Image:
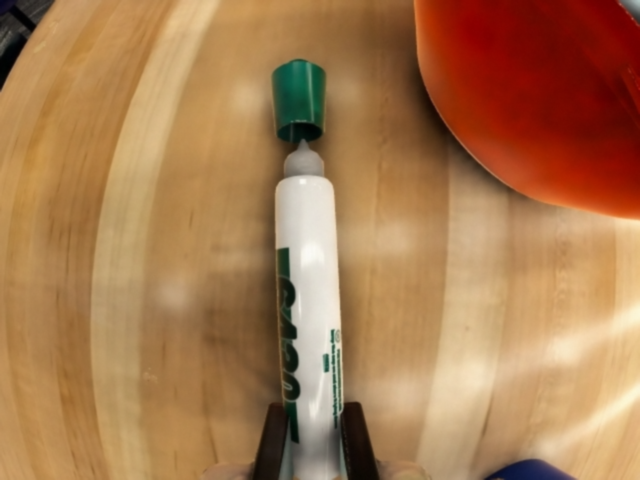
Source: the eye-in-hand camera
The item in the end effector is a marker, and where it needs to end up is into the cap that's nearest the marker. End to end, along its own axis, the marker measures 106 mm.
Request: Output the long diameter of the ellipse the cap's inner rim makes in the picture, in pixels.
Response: 45
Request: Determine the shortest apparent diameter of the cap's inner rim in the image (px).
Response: 20
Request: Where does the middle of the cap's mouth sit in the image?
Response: (299, 133)
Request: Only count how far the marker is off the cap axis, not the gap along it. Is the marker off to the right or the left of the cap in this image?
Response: The right
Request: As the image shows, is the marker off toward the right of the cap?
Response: Yes
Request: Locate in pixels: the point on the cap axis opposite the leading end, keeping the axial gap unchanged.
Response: (299, 137)
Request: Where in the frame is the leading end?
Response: (303, 139)
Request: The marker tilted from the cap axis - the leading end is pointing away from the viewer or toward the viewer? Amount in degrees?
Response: 1° away
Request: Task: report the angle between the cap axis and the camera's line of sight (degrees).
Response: 63
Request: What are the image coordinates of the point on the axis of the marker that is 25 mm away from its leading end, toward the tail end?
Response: (305, 216)
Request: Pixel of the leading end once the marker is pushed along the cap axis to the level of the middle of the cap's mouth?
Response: (303, 136)
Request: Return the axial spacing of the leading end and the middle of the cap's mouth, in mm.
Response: 1.3
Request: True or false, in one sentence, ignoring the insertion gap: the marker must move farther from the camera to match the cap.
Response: False, it must not move farther from the camera.
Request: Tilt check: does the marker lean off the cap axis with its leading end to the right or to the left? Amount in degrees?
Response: 0°
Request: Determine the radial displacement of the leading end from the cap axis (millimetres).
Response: 2.3
